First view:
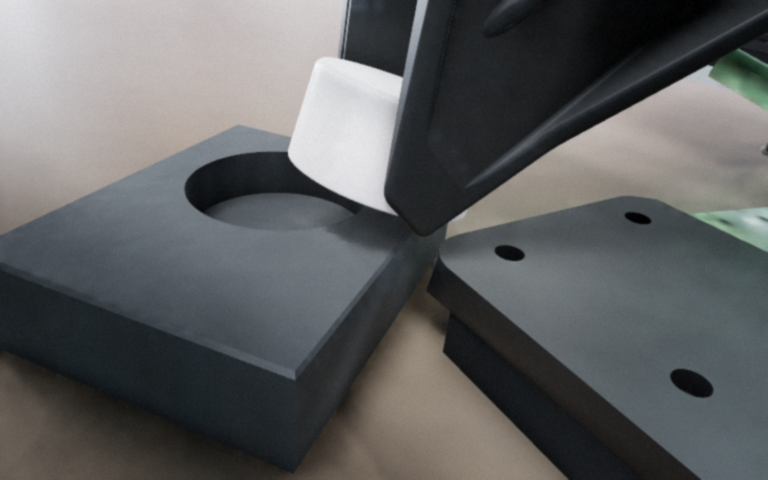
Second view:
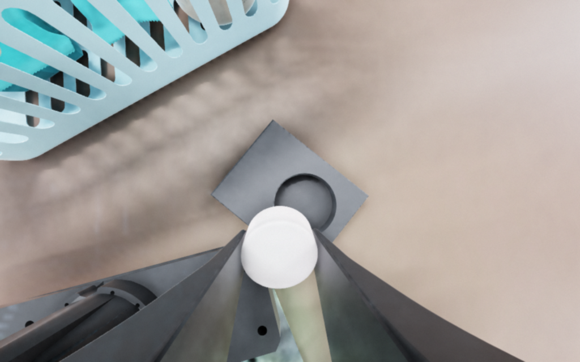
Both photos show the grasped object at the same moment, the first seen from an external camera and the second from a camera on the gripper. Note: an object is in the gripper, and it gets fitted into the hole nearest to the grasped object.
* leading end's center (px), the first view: (378, 180)
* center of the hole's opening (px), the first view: (280, 185)
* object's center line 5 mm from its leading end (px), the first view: (386, 158)
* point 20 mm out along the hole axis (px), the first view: (280, 100)
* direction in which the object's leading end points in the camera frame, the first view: [-0.33, 0.88, 0.35]
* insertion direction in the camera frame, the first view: [-0.09, 0.86, 0.50]
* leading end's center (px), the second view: (279, 236)
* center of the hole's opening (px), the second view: (304, 204)
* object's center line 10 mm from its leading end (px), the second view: (279, 245)
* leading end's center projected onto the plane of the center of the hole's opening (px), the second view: (280, 233)
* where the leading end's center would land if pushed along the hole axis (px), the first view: (375, 213)

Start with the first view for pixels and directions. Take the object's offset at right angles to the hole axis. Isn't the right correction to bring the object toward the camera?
No

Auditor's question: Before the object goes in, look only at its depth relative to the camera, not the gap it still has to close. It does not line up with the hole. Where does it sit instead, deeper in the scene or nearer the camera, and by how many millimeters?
Nearer the camera, 11.2 mm

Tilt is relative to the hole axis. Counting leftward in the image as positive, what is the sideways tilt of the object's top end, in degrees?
-15°

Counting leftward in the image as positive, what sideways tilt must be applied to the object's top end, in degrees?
15°

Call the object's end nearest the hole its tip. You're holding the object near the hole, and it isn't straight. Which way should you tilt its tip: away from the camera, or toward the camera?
away

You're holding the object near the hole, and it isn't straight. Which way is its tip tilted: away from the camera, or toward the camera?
toward

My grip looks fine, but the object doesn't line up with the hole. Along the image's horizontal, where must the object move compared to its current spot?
To the left of it.

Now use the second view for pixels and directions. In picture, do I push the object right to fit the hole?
Yes

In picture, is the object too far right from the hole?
No
